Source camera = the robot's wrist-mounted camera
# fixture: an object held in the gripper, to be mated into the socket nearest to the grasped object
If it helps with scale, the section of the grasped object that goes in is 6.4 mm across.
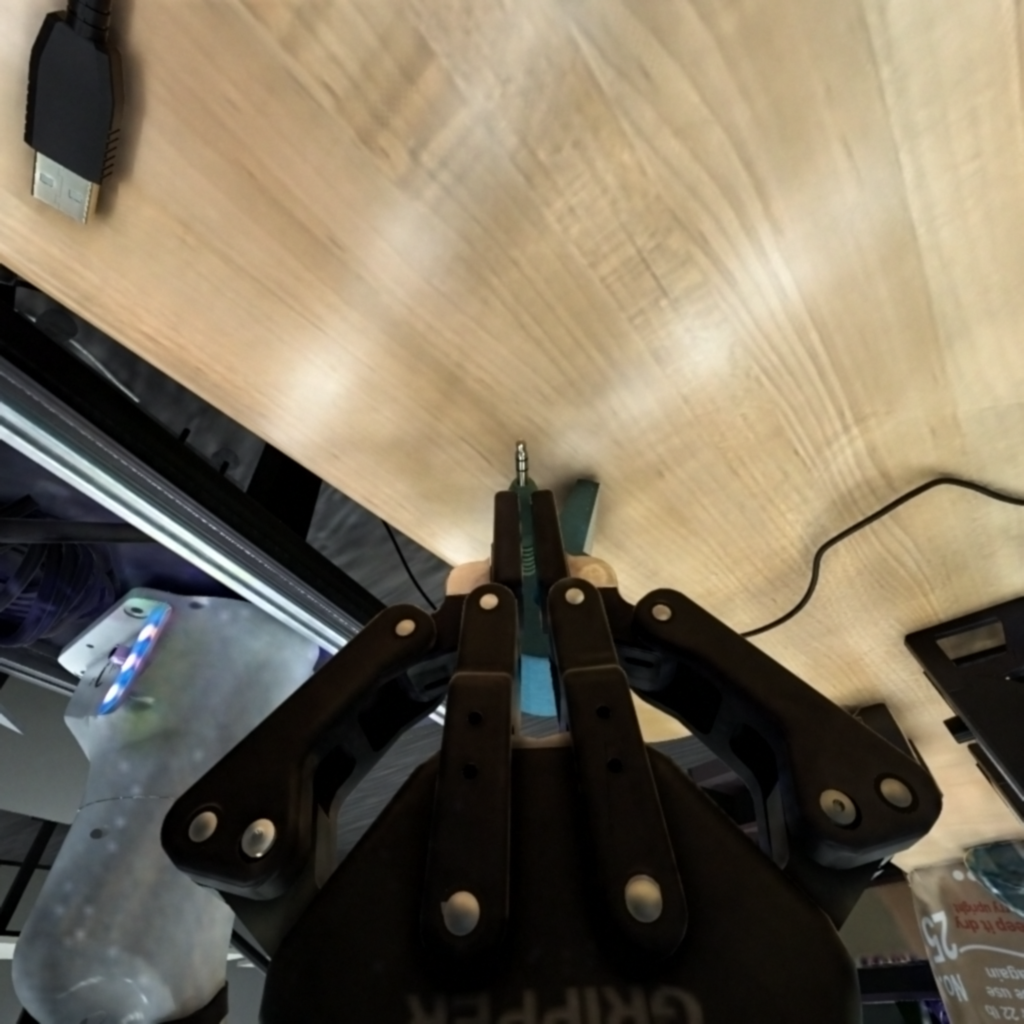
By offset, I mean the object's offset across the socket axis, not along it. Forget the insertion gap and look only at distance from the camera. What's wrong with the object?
Too far from the camera.

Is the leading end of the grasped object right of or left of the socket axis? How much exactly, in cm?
Left, 0.65 cm

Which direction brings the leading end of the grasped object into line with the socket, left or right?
Right

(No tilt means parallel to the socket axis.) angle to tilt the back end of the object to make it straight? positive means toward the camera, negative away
+5°

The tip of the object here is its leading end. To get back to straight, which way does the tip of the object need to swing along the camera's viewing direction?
Away from the camera

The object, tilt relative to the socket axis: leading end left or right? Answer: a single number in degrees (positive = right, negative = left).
1
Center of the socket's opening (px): x=546, y=595
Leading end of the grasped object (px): x=527, y=569
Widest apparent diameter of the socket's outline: 30 px
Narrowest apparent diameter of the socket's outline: 24 px
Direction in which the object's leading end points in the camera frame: [0.05, 0.75, 0.66]
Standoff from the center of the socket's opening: 0.86 cm
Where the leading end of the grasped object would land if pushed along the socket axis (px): x=527, y=584
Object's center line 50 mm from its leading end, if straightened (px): x=523, y=453
